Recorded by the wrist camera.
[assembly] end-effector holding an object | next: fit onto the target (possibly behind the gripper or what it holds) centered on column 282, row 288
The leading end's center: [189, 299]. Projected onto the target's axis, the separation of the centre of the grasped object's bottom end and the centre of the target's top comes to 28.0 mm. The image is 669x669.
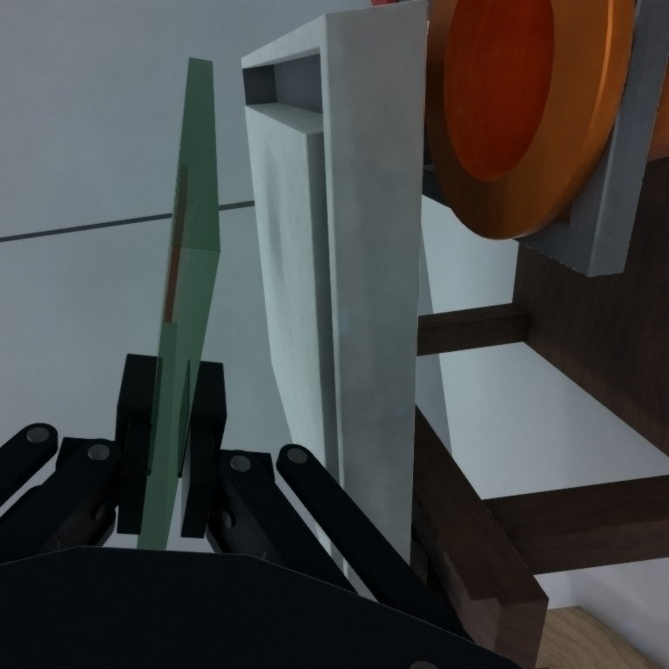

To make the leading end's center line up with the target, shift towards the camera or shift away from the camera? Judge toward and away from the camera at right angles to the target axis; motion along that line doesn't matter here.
Away
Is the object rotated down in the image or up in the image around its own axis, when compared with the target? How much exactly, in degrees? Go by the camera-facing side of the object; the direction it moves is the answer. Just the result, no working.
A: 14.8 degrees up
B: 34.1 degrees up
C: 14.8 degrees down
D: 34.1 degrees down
C
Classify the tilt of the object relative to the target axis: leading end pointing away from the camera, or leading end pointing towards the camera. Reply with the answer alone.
Away
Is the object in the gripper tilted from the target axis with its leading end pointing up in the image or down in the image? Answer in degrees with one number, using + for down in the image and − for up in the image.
14.5
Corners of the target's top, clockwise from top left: [239, 56], [320, 10], [348, 650], [271, 364]
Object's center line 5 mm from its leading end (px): [170, 297]
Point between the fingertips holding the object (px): [172, 379]
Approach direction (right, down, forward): [0.99, -0.14, -0.01]
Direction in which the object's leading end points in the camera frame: [0.99, 0.11, 0.12]
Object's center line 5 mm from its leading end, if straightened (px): [170, 302]
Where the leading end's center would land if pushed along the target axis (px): [292, 284]
